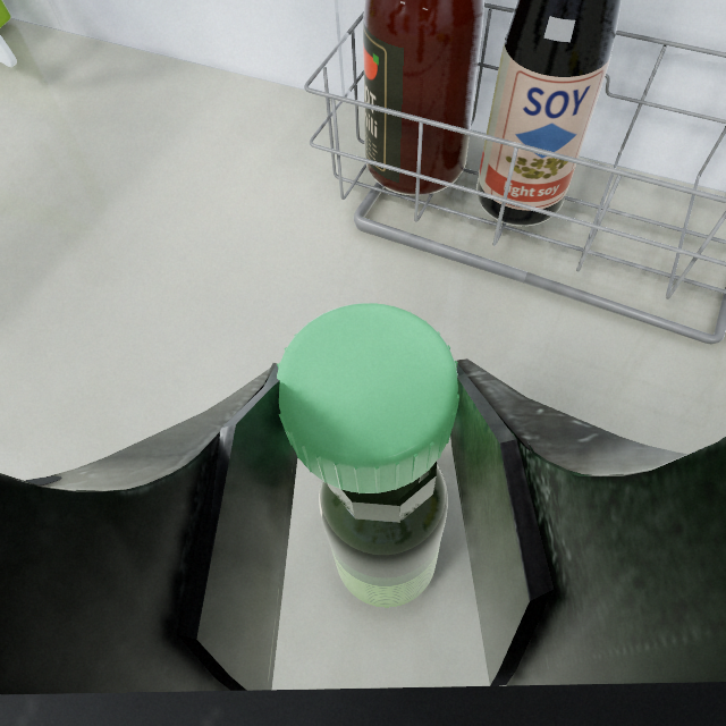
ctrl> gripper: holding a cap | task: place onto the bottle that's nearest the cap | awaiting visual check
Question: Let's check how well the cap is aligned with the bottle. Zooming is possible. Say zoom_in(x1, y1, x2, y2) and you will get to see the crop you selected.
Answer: zoom_in(230, 320, 510, 600)
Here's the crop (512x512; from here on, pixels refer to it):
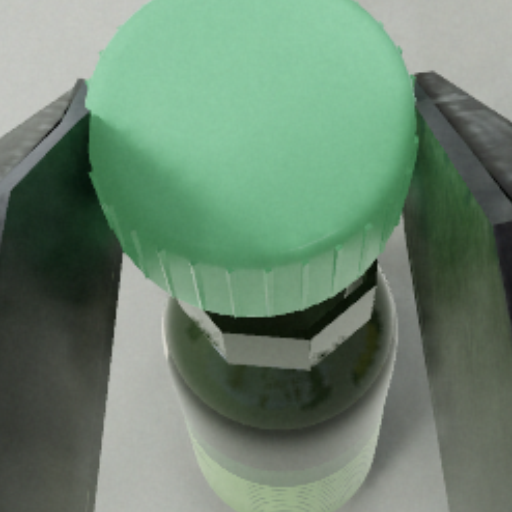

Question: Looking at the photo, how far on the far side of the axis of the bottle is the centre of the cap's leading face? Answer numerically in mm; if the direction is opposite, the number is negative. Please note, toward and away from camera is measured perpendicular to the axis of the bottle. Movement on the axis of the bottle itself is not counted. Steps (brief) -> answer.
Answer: Leading end at [253, 170], bottle at [275, 235]
Gap along the axis ≈ 25.5 mm
Pushed straight on, it lands at [259, 249]
Its miss has a component of 12.7 px toward the camera
Scale that way ≈ 6.64 px/mm
Offset = 12.7 / 6.64 = 1.9 mm
=> -1.9

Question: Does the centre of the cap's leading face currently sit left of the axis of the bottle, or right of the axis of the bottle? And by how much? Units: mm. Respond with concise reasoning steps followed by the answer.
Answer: Leading end at [253, 170], bottle at [275, 235]
Gap along the axis ≈ 25.5 mm
Pushed straight on, it lands at [259, 249]
Its miss has a component of 16.4 px left
Scale that way ≈ 7.08 px/mm
Offset = 16.4 / 7.08 = 2.3 mm
=> Left, 2.3 mm

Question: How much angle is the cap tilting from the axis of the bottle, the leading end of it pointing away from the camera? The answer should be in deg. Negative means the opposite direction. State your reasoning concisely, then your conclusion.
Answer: If it were straight, the cap would be seen about 26° from end-on
It's seen about 24° from end-on
Its upper end leans 26 - 24 = 2° toward the camera, so its leading end points away from the camera
=> +2

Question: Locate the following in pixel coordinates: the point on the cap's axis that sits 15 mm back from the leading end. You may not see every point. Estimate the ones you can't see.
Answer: [249, 114]

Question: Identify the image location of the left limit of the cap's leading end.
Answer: [100, 180]

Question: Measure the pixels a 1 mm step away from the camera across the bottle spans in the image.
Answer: 6.6

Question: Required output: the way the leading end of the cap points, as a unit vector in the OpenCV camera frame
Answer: [0.04, 0.48, 0.87]

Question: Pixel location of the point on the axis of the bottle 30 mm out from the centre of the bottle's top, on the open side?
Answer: [270, 138]

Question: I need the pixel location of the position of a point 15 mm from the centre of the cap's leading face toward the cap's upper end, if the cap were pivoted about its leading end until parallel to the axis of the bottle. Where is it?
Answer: [248, 110]
